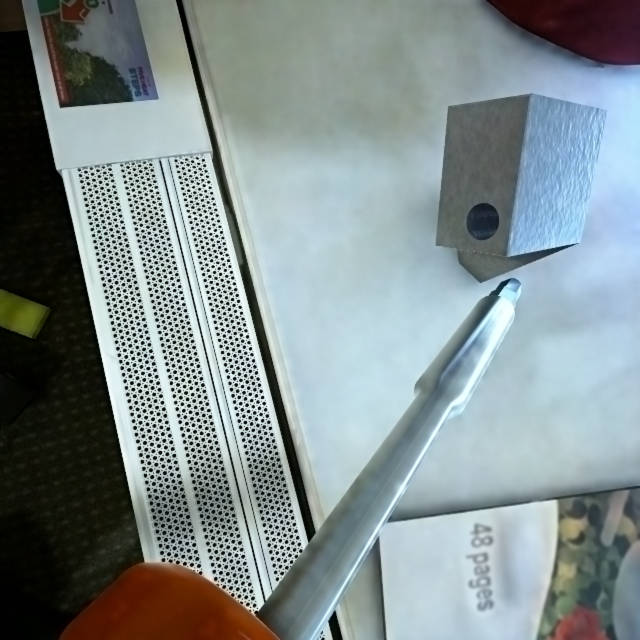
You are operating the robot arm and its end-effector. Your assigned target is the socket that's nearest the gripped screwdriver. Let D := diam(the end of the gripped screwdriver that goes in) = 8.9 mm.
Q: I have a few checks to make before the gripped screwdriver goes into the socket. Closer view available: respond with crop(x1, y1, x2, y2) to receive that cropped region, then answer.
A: crop(380, 160, 640, 420)
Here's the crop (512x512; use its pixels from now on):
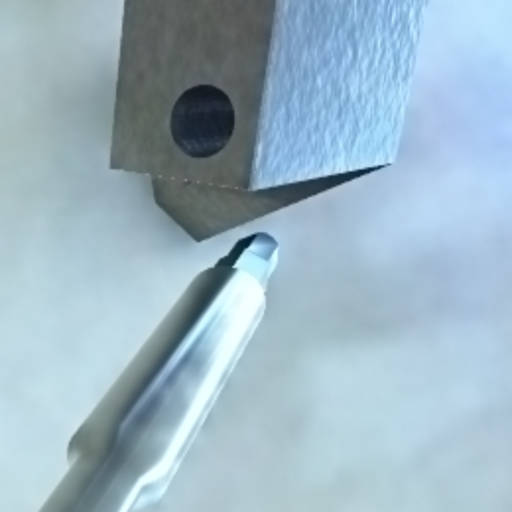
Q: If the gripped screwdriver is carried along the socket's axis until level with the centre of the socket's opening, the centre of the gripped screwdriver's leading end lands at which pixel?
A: [267, 239]
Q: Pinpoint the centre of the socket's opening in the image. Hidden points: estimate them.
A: [201, 121]
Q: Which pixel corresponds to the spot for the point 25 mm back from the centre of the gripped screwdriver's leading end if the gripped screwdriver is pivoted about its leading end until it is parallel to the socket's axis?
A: [155, 268]
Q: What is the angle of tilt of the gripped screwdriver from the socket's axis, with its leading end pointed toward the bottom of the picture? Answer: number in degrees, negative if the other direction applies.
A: -13
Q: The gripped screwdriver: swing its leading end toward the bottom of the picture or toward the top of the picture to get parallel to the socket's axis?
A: Down
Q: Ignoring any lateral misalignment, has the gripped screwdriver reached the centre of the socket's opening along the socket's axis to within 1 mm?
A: Yes
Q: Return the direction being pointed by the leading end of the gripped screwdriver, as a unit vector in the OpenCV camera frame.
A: [0.56, -0.40, 0.72]
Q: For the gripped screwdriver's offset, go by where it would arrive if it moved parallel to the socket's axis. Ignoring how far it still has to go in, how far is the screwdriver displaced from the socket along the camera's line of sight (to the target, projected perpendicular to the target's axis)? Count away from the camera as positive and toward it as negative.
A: -7 mm
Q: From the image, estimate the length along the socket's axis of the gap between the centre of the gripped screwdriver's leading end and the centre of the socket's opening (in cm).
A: 0.0
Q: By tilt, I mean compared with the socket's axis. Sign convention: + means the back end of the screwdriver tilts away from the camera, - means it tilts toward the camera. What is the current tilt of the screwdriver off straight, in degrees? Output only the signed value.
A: -15
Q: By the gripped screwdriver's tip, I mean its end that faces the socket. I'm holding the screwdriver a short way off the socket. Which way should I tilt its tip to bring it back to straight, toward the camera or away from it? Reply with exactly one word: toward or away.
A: toward
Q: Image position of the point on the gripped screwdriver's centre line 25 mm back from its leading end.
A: [218, 311]
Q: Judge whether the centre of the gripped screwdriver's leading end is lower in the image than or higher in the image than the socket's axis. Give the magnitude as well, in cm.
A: 1.8 cm lower
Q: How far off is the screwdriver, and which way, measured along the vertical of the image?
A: 18 mm toward the bottom
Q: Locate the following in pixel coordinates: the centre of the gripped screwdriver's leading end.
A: [265, 239]
